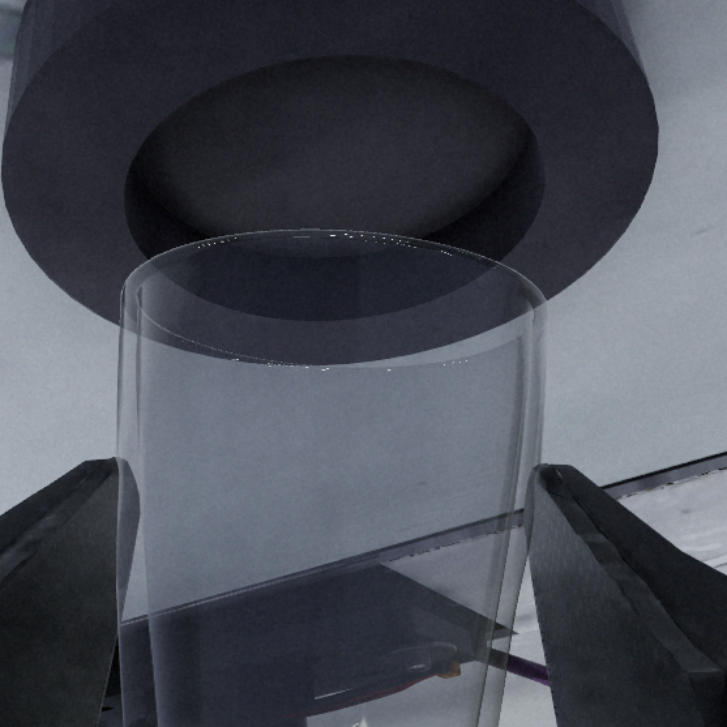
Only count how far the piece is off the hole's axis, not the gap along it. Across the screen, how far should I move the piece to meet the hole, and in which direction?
1.6 mm to the right
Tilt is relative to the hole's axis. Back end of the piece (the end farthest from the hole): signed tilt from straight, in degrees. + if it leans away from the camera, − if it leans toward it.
13°
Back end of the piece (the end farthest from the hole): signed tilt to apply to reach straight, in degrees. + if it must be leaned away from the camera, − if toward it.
-13°
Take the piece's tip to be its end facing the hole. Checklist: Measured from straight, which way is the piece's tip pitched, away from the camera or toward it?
The tip is pitched 13° toward the camera.
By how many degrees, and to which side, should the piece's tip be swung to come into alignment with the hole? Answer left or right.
7 degrees, left
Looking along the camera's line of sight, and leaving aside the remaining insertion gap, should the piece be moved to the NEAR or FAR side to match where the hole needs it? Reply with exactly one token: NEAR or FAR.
NEAR
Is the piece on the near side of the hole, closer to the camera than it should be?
No
